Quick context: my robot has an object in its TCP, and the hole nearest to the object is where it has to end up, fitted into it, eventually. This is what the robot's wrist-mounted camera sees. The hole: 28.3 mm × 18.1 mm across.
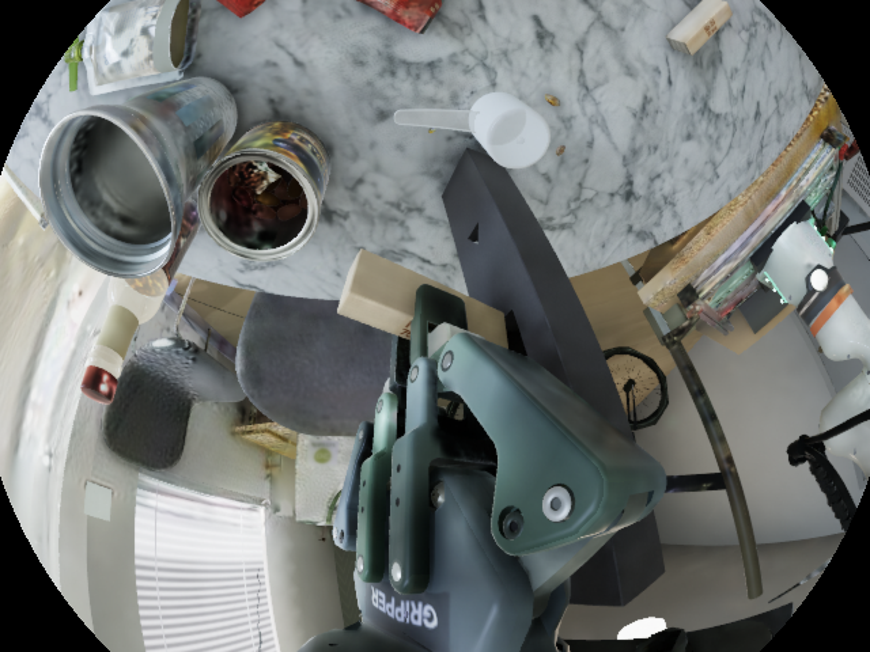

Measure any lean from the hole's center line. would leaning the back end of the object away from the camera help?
yes
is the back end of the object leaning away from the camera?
no
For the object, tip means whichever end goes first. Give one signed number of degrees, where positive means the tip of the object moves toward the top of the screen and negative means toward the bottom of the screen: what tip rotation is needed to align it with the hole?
13
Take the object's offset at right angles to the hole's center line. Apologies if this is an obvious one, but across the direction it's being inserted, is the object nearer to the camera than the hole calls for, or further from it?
further
